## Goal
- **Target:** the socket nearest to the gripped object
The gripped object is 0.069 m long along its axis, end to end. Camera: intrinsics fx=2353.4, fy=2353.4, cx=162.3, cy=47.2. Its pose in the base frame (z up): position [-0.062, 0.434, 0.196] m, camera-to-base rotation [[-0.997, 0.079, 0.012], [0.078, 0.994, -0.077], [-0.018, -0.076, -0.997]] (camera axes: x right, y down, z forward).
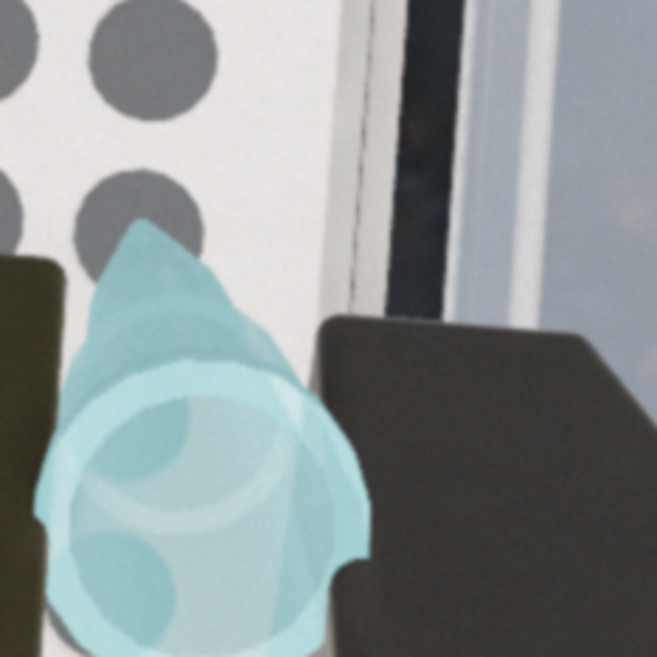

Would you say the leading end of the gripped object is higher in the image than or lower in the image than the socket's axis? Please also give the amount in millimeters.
Higher, 0.1 mm

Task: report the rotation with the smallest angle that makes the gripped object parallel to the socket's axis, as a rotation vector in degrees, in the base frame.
[7, 2, 0]

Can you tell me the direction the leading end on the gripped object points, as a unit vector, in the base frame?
[0.04, -0.11, -0.99]

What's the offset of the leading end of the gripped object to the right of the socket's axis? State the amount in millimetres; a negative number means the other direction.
0.3

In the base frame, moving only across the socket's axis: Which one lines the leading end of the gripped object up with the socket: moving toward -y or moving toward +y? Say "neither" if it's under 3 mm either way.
neither

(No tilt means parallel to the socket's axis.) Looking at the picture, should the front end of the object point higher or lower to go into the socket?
lower

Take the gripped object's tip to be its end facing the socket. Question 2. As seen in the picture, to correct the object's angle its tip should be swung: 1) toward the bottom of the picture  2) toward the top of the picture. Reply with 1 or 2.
1

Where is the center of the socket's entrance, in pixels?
(137, 234)

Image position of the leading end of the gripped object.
(141, 233)

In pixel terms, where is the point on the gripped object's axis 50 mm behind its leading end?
(176, 392)

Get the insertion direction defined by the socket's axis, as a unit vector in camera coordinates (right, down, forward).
[0.02, 0.08, 1.00]

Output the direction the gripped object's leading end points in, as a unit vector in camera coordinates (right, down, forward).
[-0.03, -0.04, 1.00]

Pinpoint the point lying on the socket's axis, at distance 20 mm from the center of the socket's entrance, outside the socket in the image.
(126, 236)

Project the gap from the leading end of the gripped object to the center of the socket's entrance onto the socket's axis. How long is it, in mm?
Can't tell exactly when looking along the axis: roughly 0 to 6 mm. A side view would settle it.

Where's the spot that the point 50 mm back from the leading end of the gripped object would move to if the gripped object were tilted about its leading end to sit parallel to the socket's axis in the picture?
(104, 237)

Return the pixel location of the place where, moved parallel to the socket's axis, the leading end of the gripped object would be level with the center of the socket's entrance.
(143, 232)

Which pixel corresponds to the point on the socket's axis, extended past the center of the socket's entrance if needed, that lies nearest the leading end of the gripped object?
(136, 234)
